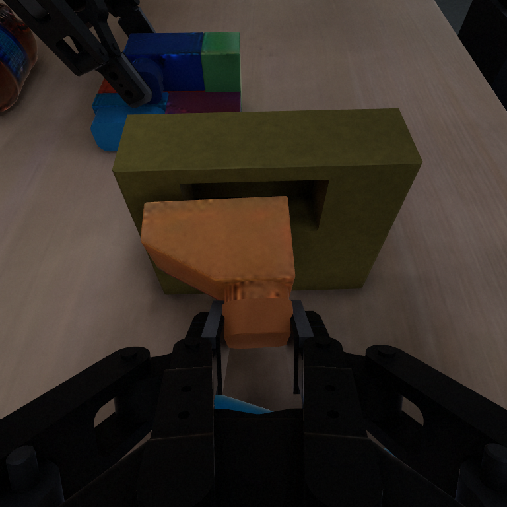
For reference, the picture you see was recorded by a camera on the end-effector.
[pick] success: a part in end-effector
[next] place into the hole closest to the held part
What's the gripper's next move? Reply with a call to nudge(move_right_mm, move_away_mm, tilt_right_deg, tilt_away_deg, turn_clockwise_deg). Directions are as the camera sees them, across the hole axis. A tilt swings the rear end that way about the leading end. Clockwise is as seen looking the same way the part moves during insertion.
nudge(16.5, 0.2, -1, -10, 0)
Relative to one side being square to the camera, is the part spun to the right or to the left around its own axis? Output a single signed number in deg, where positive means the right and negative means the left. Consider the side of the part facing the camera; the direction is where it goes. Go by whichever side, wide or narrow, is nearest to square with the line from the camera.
-5
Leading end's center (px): (219, 217)
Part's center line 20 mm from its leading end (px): (219, 256)
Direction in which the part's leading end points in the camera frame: [-0.05, -0.91, 0.42]
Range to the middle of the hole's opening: 17.3 cm
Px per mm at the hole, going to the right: 2.1
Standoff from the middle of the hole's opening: 4.9 mm
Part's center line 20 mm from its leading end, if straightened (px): (218, 252)
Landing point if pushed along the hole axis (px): (219, 209)
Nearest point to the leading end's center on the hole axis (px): (254, 217)
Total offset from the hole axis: 16.5 mm
